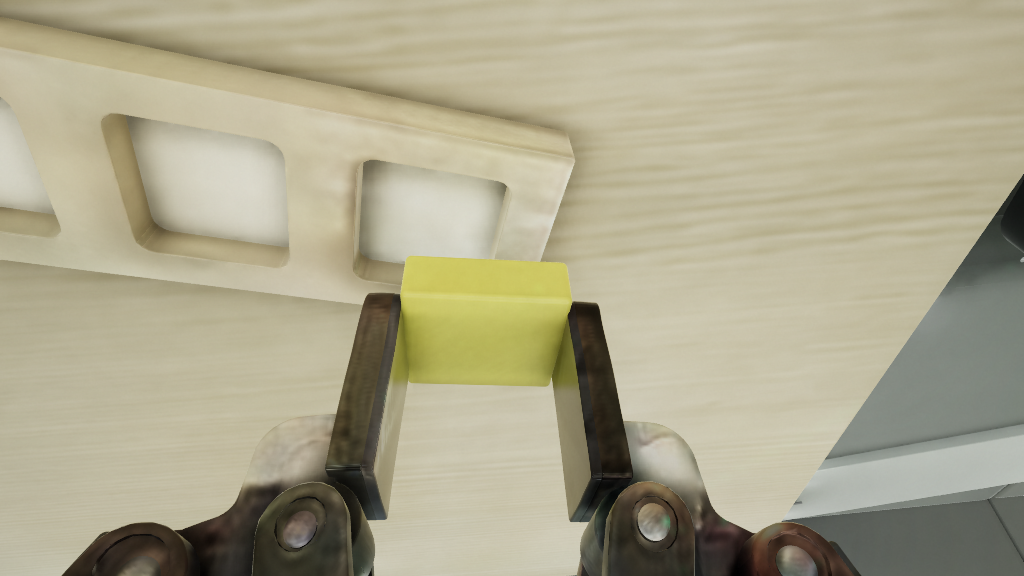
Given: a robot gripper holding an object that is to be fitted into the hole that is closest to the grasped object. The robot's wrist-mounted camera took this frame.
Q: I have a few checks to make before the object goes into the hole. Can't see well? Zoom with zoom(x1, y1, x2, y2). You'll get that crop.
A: zoom(250, 50, 660, 460)
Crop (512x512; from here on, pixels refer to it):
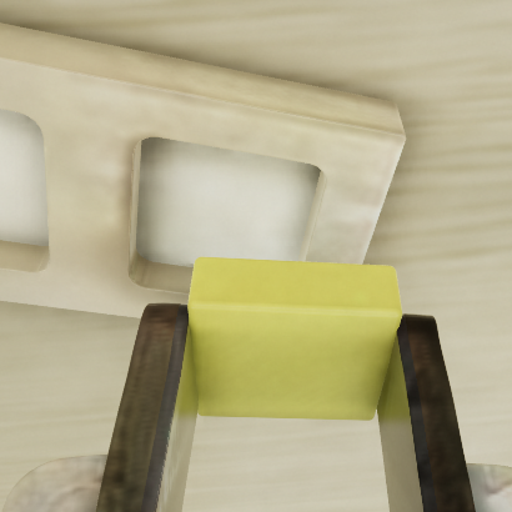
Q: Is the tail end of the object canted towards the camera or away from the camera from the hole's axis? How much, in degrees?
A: away, 5°
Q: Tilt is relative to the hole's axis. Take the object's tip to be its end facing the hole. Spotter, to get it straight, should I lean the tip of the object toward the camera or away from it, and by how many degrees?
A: Away from the camera, 5°
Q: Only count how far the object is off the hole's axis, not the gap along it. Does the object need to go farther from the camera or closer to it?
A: Closer to the camera, by 0.9 mm.
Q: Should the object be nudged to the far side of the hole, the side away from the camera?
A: No
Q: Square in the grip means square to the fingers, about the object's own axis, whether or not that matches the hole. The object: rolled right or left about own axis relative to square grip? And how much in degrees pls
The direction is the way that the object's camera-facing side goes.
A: right, 1°
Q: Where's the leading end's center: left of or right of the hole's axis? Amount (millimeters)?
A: right, 13.4 mm
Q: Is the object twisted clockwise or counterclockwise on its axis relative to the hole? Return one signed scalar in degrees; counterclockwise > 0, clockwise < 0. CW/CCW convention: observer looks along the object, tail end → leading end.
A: 8
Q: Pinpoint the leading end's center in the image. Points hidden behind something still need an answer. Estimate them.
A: (291, 320)
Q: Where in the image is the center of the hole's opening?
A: (222, 230)
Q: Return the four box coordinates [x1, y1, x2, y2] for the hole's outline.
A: [127, 131, 331, 309]
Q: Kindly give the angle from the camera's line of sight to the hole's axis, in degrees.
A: 36°
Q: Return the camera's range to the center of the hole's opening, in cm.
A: 12.9 cm
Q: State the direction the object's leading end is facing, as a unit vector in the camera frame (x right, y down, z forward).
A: [-0.03, -0.73, 0.69]
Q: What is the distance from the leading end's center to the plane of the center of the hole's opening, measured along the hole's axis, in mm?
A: 23.7 mm
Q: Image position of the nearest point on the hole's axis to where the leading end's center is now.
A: (213, 312)
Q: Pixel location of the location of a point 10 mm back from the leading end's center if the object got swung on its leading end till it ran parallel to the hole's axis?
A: (292, 362)
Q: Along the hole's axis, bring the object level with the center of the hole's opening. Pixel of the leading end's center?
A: (290, 238)
